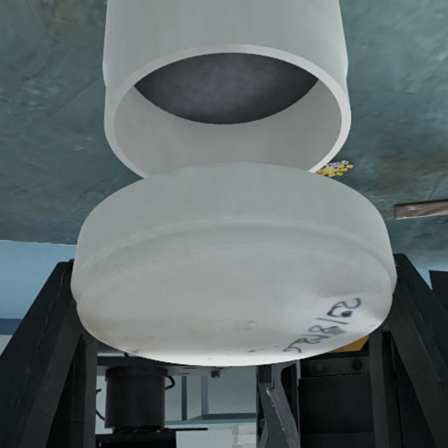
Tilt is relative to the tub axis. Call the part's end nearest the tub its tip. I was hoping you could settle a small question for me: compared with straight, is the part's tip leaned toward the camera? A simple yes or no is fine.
No

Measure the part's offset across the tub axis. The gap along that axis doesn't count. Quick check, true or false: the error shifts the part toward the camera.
False
